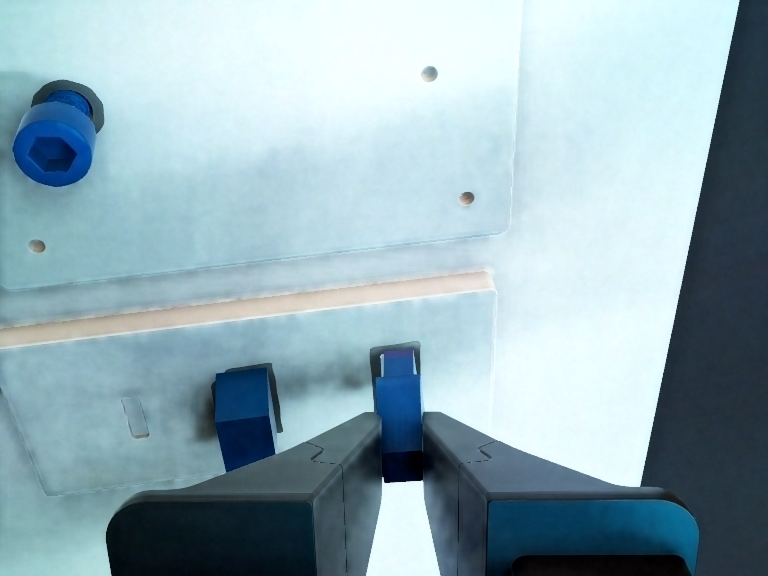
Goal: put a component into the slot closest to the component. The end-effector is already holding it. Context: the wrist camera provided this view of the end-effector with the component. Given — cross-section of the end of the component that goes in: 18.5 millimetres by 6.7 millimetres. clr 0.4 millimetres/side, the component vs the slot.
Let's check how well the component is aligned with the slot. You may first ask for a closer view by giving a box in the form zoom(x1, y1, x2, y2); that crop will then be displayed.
zoom(280, 230, 540, 490)
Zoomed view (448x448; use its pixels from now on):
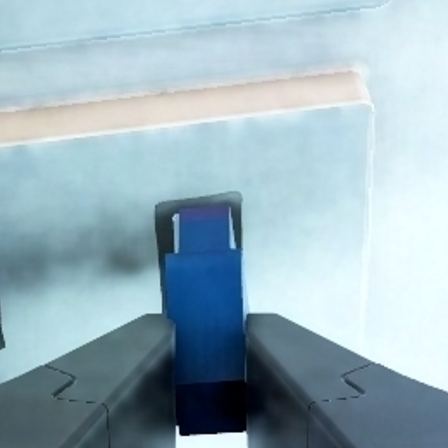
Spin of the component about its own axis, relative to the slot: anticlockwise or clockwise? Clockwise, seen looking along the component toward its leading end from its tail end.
anticlockwise
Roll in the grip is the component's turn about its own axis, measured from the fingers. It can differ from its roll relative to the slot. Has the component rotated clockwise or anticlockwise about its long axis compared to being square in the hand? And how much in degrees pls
anticlockwise, 6°
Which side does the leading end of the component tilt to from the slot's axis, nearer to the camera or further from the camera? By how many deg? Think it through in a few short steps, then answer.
If it were straight, the component would be seen about 44° from end-on
It's seen about 45° from end-on
Its tail end leans 45 - 44 = 1° further from the camera, so its leading end points nearer to the camera
So: nearer, 1°
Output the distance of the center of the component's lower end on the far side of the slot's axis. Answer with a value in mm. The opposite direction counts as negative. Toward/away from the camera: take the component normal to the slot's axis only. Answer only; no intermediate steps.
-10.0
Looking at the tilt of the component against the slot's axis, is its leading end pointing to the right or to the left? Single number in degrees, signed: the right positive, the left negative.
9
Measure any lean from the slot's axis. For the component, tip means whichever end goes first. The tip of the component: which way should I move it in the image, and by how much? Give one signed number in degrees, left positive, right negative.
9°
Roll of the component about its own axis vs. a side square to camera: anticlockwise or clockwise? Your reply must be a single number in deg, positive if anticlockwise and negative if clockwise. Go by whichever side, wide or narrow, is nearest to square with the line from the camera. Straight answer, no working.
6
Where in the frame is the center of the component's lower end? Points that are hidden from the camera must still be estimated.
(212, 257)
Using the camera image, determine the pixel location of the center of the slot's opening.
(200, 261)
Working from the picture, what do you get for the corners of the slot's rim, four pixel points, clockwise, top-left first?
(172, 214), (224, 207), (227, 306), (178, 312)
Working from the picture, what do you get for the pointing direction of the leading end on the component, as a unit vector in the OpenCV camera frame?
[0.02, -0.63, 0.78]
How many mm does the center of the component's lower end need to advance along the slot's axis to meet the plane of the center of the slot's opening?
10.2 mm
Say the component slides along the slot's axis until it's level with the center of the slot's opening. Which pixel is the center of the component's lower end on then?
(200, 208)
